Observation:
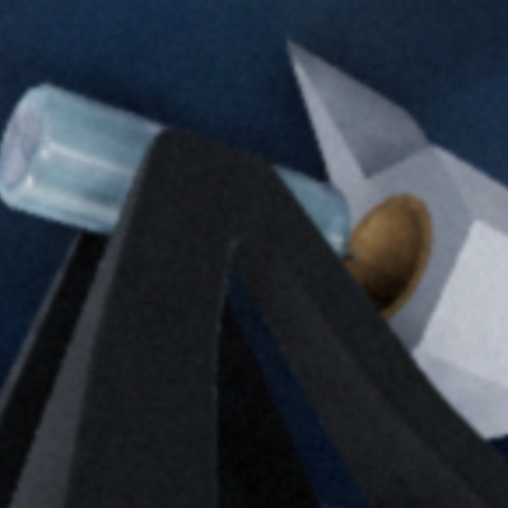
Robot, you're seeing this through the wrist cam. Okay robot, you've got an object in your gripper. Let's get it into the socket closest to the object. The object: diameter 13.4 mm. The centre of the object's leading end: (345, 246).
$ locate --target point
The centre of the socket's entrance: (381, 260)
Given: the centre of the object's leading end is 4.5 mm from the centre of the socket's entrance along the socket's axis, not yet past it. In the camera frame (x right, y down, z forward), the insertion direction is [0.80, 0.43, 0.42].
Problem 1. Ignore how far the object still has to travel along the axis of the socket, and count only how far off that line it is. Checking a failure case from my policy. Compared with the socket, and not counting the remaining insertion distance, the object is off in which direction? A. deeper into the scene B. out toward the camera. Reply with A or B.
A
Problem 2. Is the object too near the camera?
No
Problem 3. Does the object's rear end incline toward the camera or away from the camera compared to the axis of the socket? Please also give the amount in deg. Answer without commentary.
Toward, 4°
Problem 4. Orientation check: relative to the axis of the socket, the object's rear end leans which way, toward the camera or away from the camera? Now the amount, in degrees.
Toward, 4°
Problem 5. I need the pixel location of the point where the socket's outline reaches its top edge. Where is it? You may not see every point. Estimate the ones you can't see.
(408, 206)
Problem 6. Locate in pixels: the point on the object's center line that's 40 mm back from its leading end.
(59, 155)
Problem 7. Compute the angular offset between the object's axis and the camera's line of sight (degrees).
53°
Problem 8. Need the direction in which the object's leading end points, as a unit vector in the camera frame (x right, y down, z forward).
[0.82, 0.30, 0.48]
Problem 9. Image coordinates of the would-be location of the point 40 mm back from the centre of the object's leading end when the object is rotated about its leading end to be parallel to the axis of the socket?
(70, 107)
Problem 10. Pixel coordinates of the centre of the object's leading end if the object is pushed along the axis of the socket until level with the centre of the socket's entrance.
(371, 259)
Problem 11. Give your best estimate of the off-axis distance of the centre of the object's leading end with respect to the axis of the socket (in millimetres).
2.0 mm
